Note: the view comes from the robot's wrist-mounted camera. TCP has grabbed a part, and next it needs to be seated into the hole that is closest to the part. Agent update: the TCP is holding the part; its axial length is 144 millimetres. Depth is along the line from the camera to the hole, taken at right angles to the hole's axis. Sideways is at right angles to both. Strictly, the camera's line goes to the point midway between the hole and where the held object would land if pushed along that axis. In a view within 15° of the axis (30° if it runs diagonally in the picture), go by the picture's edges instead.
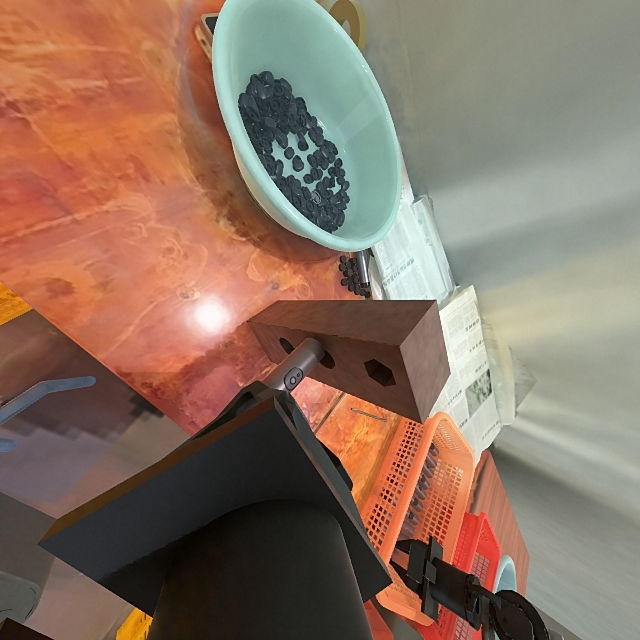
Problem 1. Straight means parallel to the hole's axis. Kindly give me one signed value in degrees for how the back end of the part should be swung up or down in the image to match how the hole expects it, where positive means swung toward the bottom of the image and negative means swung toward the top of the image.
-3°
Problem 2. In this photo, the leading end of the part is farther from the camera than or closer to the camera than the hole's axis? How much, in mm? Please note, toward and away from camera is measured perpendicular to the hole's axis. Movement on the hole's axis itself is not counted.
Closer, 9.9 mm
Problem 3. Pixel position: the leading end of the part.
[314, 347]
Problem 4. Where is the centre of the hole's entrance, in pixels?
[323, 357]
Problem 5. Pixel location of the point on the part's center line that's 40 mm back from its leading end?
[284, 378]
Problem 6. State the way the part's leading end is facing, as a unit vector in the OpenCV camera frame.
[0.58, -0.53, 0.62]
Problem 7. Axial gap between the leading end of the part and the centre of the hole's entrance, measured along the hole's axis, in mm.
4.8 mm
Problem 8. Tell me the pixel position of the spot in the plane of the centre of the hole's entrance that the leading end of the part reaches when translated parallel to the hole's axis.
[318, 344]
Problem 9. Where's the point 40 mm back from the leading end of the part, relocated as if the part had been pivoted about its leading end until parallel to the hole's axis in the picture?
[281, 377]
